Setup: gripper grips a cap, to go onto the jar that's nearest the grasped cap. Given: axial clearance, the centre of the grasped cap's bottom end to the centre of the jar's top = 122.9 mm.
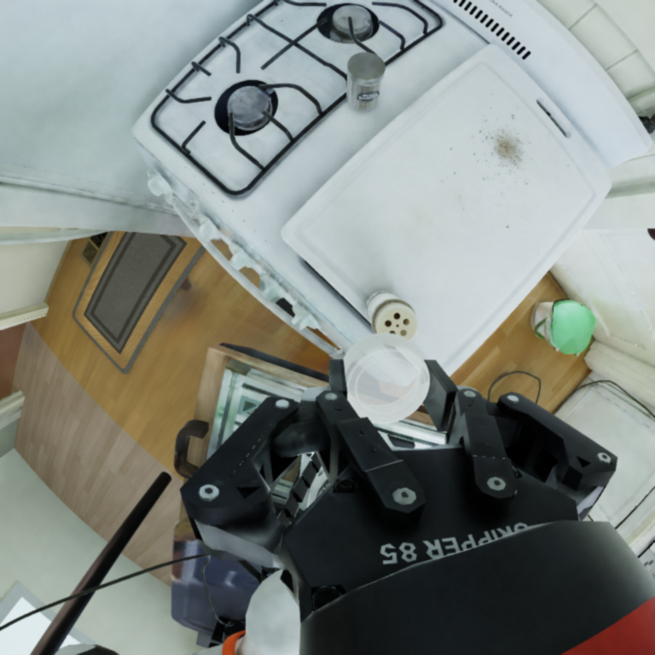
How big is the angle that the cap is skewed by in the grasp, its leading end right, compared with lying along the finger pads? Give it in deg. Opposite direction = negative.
0
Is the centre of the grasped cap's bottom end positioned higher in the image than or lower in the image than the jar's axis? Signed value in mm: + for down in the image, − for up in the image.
-0.9
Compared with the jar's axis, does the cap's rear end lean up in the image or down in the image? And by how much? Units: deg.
down, 6 degrees
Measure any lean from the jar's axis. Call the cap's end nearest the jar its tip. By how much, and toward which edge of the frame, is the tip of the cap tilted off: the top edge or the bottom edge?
6° toward the top edge
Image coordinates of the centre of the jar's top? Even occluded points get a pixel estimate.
(397, 325)
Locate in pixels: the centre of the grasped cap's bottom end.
(381, 371)
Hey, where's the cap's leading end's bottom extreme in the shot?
(378, 406)
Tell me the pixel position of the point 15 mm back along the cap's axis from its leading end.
(386, 384)
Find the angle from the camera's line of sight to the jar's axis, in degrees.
16 degrees
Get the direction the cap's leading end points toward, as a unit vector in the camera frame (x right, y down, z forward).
[-0.01, -0.31, 0.95]
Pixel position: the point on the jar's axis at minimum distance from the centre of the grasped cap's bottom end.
(435, 372)
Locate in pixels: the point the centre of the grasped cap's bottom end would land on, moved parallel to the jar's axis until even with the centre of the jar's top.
(364, 324)
